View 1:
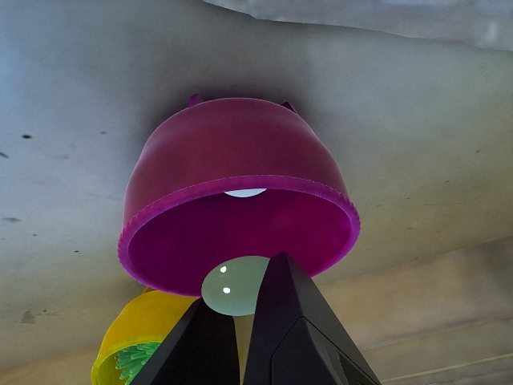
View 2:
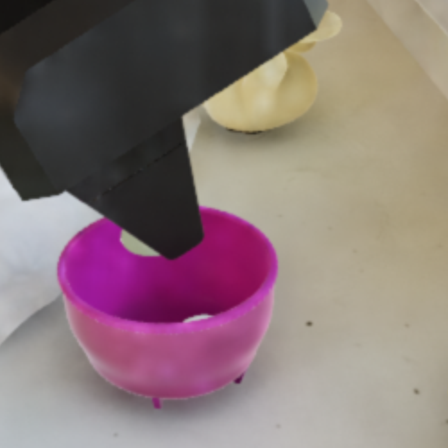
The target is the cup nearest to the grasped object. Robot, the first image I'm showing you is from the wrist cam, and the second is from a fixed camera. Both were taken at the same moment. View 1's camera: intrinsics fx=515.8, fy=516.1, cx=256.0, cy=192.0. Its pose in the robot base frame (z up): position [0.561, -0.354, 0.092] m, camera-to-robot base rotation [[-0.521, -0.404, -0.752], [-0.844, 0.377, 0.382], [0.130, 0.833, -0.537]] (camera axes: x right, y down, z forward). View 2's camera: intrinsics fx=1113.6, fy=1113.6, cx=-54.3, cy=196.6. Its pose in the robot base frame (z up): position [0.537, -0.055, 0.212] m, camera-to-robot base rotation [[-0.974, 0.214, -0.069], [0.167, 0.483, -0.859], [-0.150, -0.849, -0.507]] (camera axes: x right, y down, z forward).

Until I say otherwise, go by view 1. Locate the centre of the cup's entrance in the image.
[242, 251]
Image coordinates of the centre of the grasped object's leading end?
[242, 275]
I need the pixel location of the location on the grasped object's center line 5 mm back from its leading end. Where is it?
[246, 293]
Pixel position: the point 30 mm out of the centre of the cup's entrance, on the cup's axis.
[258, 377]
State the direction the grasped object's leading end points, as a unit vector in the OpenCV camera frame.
[-0.19, -0.74, 0.65]
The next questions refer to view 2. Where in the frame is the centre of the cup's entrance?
[164, 260]
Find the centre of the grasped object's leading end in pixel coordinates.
[160, 241]
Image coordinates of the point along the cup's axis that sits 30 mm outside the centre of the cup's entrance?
[159, 164]
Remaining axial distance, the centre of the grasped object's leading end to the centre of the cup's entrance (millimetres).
6 mm
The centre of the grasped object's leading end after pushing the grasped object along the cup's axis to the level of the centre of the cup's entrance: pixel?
[161, 261]
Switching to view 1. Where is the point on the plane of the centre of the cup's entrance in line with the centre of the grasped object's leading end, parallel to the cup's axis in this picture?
[239, 251]
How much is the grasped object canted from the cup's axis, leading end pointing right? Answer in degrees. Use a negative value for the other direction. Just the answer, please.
-4
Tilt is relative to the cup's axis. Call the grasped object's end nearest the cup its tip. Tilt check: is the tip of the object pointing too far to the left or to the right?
left
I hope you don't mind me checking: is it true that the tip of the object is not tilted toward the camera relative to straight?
Yes
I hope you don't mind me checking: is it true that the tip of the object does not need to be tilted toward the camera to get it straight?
No
